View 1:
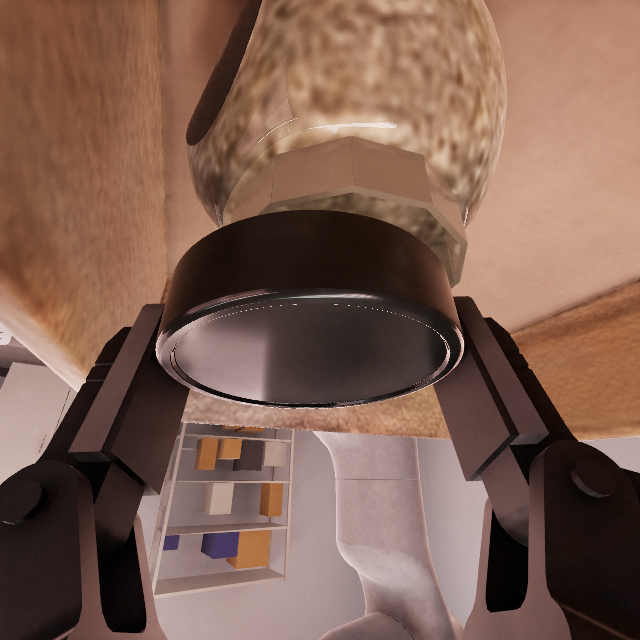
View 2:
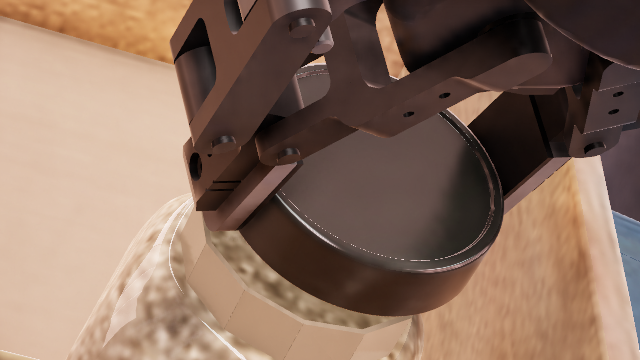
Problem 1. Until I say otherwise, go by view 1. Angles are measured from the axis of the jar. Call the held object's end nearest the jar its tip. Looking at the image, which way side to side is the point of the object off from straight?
Left
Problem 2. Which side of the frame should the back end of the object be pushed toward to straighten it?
Left
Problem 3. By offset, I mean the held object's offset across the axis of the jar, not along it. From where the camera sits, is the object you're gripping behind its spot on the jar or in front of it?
Behind
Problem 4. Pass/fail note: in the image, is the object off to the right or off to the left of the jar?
Off to the left
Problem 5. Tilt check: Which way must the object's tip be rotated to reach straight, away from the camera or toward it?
The tip must be rotated 3° toward the camera.
